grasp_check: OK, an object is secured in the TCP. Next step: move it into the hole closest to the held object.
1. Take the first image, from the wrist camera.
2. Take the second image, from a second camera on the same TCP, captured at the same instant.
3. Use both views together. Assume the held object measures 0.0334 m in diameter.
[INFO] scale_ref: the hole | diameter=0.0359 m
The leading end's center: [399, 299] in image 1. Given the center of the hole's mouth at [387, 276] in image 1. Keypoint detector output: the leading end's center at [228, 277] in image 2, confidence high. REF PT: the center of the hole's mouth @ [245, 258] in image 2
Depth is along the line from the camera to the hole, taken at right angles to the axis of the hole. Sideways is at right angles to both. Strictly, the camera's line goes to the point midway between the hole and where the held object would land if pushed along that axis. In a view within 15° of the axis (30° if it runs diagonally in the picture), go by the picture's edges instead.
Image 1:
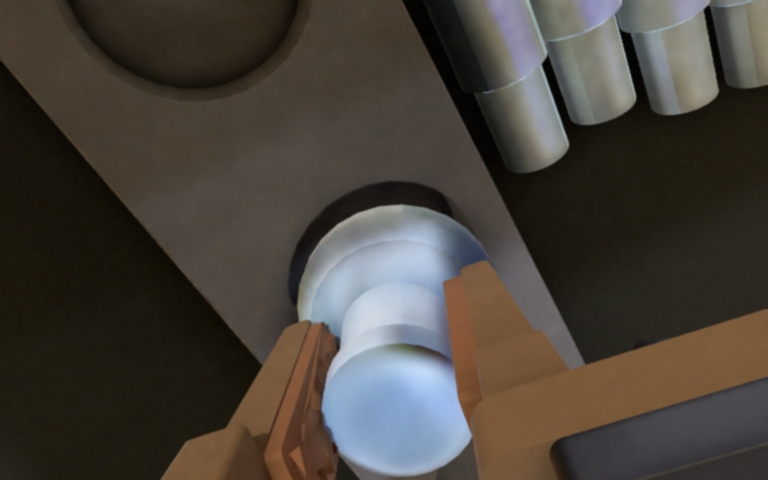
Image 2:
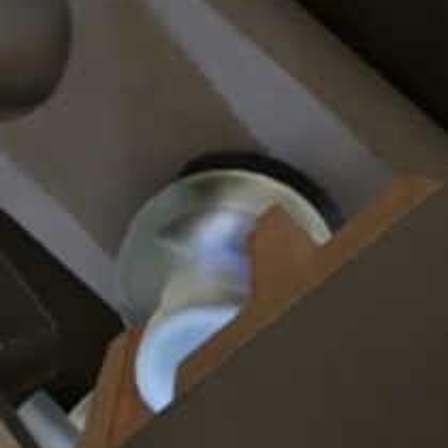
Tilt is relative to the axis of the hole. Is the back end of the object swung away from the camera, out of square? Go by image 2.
No
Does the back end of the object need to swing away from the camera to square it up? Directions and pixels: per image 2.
Yes
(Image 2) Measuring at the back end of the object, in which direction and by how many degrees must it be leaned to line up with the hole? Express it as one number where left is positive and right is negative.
+12°
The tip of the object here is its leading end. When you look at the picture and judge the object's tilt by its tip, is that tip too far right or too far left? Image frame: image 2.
The tip is too far left.
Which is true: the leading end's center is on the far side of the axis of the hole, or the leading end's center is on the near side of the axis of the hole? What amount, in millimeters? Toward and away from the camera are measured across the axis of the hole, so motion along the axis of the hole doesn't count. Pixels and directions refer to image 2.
Near side, 1 mm
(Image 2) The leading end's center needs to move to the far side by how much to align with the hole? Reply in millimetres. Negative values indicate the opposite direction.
1
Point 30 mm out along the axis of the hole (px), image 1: [448, 366]
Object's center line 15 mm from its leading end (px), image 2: [222, 316]
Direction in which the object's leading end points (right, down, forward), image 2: [0.12, -0.35, 0.93]
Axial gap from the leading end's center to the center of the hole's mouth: 8 mm
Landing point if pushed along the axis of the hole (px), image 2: [246, 256]
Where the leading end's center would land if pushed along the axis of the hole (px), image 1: [384, 278]
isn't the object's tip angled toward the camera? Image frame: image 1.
no
